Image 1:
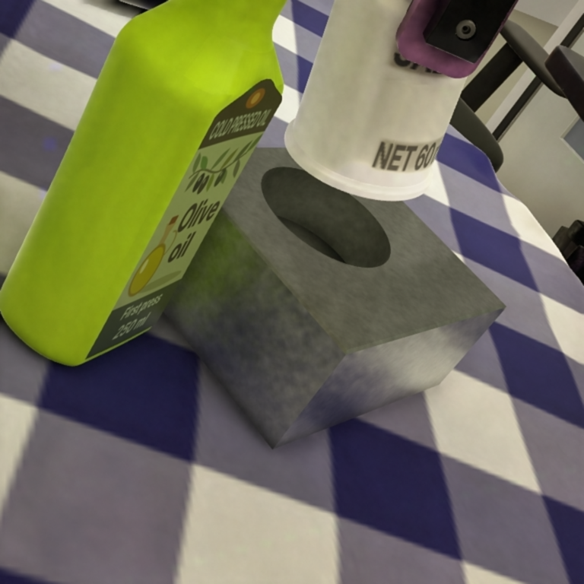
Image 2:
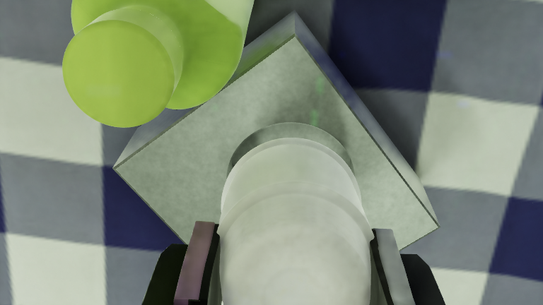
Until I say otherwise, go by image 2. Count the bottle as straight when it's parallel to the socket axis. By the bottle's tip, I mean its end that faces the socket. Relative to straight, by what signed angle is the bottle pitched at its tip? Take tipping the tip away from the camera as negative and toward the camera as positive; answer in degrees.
-14°
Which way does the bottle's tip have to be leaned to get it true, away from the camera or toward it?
Toward
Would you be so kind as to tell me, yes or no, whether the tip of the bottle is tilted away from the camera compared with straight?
Yes
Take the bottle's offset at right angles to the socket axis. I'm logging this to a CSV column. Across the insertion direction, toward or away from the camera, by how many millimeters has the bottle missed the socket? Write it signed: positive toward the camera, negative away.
2.2
